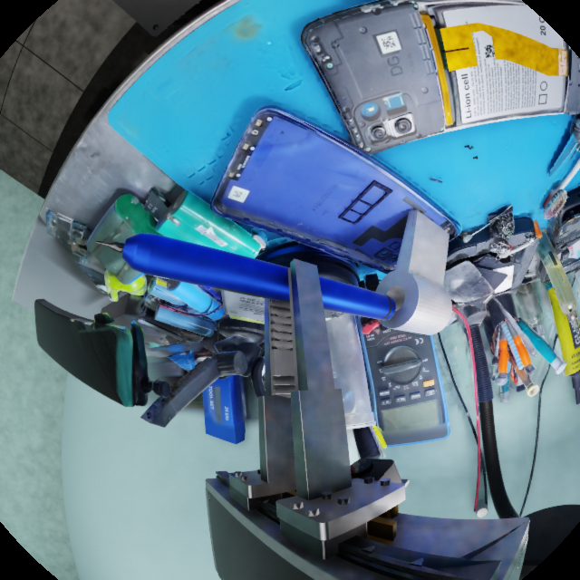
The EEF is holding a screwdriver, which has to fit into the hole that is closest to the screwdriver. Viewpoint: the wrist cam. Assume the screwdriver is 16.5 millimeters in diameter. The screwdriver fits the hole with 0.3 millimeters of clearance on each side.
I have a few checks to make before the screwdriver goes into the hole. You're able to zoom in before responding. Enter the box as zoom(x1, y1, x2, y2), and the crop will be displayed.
zoom(300, 250, 420, 370)
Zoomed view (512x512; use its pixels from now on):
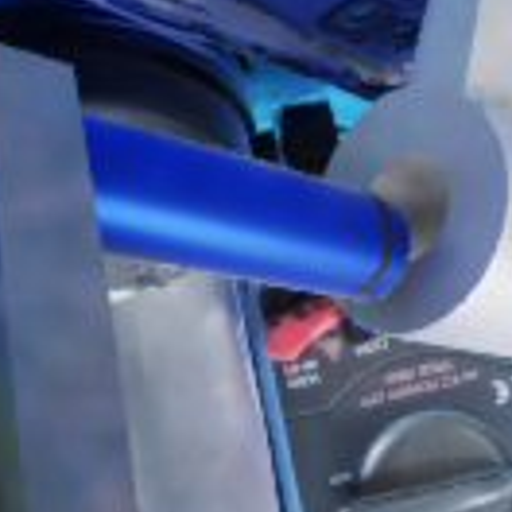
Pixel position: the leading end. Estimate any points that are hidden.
[373, 249]
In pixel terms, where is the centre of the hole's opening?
[405, 206]
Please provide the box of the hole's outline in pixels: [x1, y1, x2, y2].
[364, 152, 448, 261]
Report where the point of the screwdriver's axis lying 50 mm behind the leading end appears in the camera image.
[129, 192]
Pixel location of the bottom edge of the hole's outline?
[390, 260]
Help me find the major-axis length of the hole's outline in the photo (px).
111 px
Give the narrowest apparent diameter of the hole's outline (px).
82 px
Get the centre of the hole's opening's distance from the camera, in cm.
17.4 cm
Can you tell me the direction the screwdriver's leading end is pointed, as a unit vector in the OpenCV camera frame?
[0.85, 0.19, 0.49]
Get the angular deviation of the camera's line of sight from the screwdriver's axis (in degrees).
38 deg
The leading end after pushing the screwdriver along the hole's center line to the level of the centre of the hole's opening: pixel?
[387, 252]
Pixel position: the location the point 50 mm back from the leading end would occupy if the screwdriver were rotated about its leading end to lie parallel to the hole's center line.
[115, 183]
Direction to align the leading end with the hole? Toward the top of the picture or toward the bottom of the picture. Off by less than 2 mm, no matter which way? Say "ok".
Up
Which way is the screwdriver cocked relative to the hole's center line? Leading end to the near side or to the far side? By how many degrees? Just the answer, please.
Far side, 4 deg
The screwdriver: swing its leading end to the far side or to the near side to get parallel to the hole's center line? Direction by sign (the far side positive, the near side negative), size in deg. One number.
-4
